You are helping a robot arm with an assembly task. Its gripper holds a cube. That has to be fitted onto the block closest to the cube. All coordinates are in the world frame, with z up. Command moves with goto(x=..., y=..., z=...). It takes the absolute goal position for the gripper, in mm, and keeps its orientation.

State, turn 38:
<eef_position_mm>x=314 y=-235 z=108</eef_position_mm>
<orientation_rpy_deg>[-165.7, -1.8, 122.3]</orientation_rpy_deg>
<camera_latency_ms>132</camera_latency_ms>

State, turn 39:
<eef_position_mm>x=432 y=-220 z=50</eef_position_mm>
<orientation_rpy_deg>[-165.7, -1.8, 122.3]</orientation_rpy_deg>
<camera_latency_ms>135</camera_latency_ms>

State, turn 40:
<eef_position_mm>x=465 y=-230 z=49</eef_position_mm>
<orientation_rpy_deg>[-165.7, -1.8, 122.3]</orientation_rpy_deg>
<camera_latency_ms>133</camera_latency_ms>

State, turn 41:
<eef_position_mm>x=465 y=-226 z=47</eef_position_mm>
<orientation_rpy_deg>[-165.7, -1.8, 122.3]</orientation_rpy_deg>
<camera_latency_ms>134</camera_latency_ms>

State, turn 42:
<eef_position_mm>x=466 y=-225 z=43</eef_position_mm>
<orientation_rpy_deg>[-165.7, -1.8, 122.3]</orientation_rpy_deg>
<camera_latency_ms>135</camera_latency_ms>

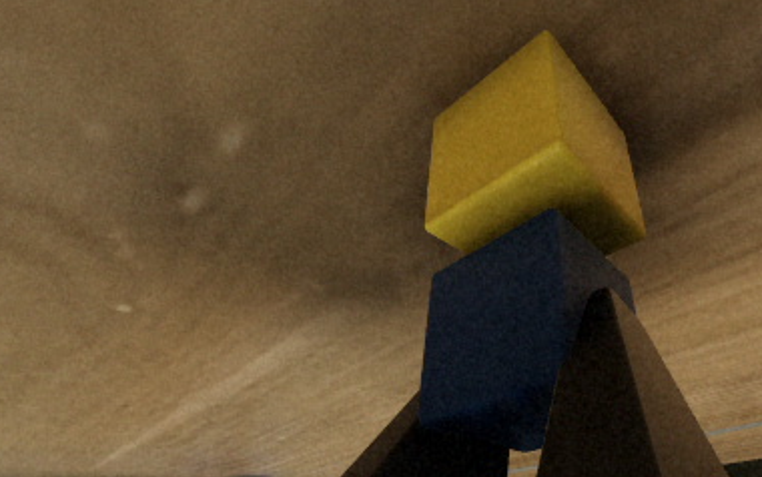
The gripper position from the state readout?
x=466 y=-225 z=43
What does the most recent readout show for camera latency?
135 ms
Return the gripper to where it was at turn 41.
goto(x=465, y=-226, z=47)
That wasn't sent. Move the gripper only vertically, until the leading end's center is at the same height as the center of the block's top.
goto(x=466, y=-225, z=39)
